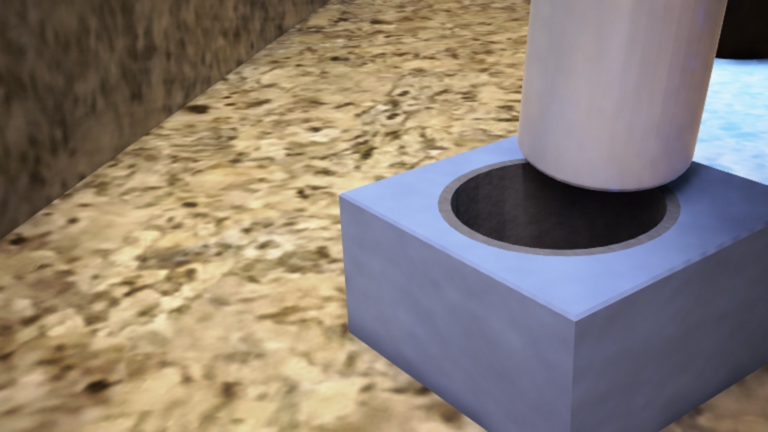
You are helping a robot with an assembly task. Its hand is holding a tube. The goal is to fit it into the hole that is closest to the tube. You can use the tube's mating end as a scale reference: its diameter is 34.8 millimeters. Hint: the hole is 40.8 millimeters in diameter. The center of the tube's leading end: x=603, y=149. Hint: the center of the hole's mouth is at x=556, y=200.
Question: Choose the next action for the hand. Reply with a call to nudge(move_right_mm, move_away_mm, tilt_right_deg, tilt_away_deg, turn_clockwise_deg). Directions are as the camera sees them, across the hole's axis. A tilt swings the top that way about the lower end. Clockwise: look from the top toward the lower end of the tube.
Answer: nudge(-8.4, -13.4, -4, 8, 0)
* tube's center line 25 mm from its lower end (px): x=619, y=31
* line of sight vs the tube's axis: 61 degrees
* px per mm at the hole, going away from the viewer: 2.2
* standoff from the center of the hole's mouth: 5.6 mm
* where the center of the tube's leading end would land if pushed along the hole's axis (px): x=601, y=175
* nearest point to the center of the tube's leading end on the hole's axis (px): x=557, y=173
